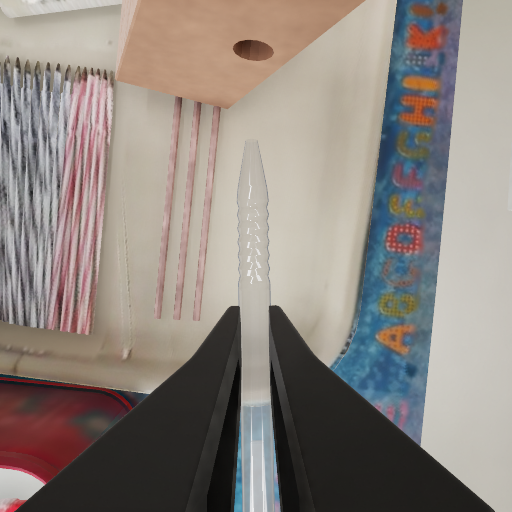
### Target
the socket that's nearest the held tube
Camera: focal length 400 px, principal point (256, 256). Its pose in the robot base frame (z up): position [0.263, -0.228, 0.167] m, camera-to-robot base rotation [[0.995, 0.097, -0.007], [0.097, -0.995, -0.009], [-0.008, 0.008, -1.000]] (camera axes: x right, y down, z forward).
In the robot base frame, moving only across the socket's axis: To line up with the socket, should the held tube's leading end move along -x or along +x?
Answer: -x
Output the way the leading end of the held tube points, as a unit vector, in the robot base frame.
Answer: [-0.12, 0.99, -0.01]
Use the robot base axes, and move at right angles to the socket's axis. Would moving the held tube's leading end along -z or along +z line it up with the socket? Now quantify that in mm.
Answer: +z, 4 mm
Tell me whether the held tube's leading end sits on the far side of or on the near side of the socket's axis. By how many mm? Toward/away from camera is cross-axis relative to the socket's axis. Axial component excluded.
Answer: far side, 4 mm
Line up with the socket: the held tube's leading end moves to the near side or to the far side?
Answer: near side
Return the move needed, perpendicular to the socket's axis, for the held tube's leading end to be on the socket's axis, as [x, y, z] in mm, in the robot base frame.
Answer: [-1.8, 0.0, 4.0]
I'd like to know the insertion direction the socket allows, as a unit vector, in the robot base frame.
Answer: [0.00, 1.00, 0.00]
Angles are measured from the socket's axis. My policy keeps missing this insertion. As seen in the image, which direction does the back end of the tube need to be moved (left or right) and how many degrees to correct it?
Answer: Left, 7 degrees
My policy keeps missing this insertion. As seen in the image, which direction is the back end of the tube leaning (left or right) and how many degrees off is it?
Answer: Right, 7 degrees
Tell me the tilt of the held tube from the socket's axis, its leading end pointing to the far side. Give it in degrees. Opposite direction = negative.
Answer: +1
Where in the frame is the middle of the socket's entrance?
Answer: (253, 50)
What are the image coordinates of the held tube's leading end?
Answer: (251, 140)
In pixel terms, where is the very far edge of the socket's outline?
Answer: (252, 60)
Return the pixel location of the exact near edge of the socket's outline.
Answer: (254, 39)
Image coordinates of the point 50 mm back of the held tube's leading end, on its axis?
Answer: (254, 309)
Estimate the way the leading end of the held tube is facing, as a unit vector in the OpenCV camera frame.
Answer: [-0.02, -1.00, 0.00]
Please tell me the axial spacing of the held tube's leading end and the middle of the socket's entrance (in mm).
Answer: 24 mm
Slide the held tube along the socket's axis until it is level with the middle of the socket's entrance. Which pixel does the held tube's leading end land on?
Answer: (259, 58)
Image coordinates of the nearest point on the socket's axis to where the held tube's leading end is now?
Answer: (245, 136)
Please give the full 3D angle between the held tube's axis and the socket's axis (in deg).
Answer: 7 degrees
